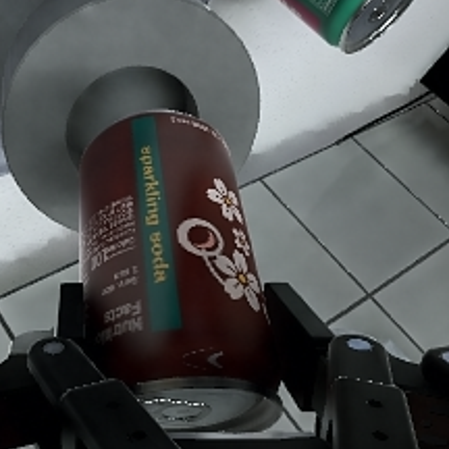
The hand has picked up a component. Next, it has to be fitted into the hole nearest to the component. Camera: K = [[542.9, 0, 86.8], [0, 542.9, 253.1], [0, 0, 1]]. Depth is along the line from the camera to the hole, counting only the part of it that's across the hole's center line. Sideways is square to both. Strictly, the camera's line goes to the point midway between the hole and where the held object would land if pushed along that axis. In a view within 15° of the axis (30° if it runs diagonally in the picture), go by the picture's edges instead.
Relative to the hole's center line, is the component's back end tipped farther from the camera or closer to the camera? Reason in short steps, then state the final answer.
Leading end at (152, 155)
50 mm back along its center line: (163, 260)
If it were straight, that would be at (184, 228)
The difference has a component of 26.6 px farther from the camera
At about 2.35 px/mm, that's 26.6 / 2.35 = 11.3 mm
Its back end leans asin(11.3 / 50) = 13° that way, so its leading end points closer to the camera
So: Farther
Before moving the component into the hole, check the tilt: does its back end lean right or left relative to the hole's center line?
Left
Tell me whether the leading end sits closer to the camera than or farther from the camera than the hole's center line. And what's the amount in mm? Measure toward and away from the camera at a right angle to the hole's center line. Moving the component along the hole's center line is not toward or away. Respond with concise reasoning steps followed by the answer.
Leading end at (152, 155), hole at (132, 133)
Gap along the axis ≈ 30.0 mm
Pushed straight in, it lands at (137, 123)
Its miss has a component of 7.2 px closer to the camera
Scale that way ≈ 2.07 px/mm
Offset = 7.2 / 2.07 = 3.5 mm
So: 3.5 mm closer
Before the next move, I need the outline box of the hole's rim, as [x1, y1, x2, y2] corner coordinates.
[65, 65, 198, 191]
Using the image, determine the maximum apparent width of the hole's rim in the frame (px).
137
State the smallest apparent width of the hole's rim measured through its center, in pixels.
121
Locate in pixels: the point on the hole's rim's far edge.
(155, 185)
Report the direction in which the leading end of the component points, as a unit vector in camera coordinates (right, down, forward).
[-0.01, -0.82, 0.58]
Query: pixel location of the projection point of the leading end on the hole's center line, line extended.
(146, 166)
